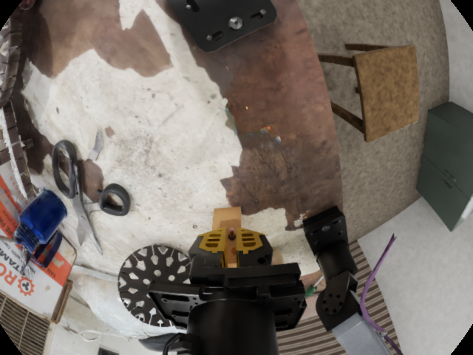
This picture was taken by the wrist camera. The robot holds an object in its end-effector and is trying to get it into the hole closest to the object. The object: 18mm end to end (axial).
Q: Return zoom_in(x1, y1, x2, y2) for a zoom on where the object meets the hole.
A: zoom_in(180, 200, 280, 300)
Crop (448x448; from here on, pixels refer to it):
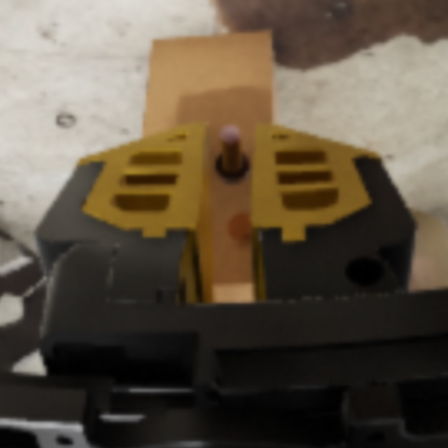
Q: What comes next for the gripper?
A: Swing the object's rear end 2.4° to the left and 10.7° further from the camera, pivoting on its leading end. Move the object 2.7 mm nearer to the camera. Then slide it straight in.
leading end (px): (232, 169)
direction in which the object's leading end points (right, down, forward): [0.02, 0.69, 0.72]
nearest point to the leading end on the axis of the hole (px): (235, 178)
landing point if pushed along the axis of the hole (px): (242, 219)
